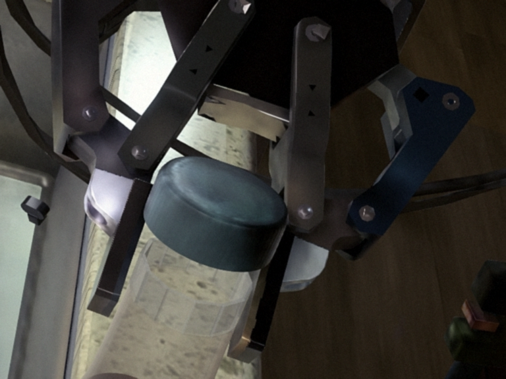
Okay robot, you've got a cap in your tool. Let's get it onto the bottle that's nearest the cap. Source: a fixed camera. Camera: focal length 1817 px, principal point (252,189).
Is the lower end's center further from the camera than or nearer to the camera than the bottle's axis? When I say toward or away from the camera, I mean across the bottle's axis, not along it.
Further
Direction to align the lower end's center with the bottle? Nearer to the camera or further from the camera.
Nearer
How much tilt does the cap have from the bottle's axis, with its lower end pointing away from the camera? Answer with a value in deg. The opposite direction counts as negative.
-4
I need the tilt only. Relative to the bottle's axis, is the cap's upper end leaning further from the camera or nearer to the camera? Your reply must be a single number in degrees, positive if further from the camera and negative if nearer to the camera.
4
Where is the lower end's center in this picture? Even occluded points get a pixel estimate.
(207,233)
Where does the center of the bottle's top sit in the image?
(197,269)
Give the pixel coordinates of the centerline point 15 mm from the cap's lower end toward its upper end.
(225,191)
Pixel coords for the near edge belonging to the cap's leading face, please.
(195,263)
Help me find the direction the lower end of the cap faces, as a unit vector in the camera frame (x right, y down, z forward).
[-0.35, 0.84, 0.41]
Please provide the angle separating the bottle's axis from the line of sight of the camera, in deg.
59°
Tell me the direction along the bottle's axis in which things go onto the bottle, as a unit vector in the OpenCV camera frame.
[-0.34, 0.81, 0.48]
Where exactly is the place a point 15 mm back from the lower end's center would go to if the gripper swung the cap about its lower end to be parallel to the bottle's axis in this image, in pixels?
(224,192)
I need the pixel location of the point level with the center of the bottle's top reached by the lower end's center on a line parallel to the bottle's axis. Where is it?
(196,262)
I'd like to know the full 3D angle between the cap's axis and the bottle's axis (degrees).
4°
